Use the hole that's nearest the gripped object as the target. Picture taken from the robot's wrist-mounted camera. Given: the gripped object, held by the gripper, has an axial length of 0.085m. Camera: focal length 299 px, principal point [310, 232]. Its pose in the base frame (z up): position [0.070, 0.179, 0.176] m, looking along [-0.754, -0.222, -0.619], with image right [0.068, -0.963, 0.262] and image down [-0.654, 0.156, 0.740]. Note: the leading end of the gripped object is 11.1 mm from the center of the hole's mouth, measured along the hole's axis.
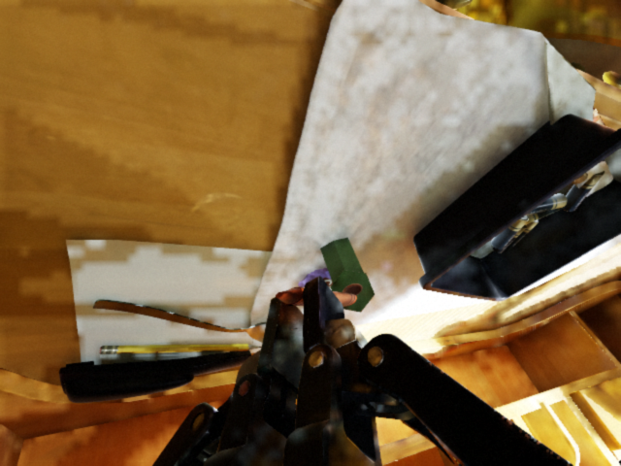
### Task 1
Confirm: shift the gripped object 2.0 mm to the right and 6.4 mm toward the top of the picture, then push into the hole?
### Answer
Not yet. Swing the gripped object's back end 16° to the right, pivoting on its leading end. Then make that move, and push it straight in.

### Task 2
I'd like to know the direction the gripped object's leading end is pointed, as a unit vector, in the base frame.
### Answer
[-0.77, -0.58, -0.27]

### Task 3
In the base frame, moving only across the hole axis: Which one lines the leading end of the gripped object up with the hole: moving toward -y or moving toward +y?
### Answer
-y

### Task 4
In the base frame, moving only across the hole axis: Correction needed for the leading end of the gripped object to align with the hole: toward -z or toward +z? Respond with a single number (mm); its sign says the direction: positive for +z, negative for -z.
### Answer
-4.8

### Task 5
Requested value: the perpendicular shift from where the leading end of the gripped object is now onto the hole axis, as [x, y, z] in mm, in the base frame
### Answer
[3.4, -3.1, -4.8]

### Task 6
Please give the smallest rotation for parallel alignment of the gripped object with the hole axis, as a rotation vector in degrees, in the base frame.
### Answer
[7, -4, -13]
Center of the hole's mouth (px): [352, 290]
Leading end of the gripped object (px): [348, 300]
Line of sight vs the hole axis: 3°
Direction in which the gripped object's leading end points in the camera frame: [0.43, 0.22, 0.87]
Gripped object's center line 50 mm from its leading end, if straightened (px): [343, 299]
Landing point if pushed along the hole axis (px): [349, 300]
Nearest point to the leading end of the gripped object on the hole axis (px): [351, 289]
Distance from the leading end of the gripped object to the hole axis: 6.7 mm
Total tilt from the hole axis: 16°
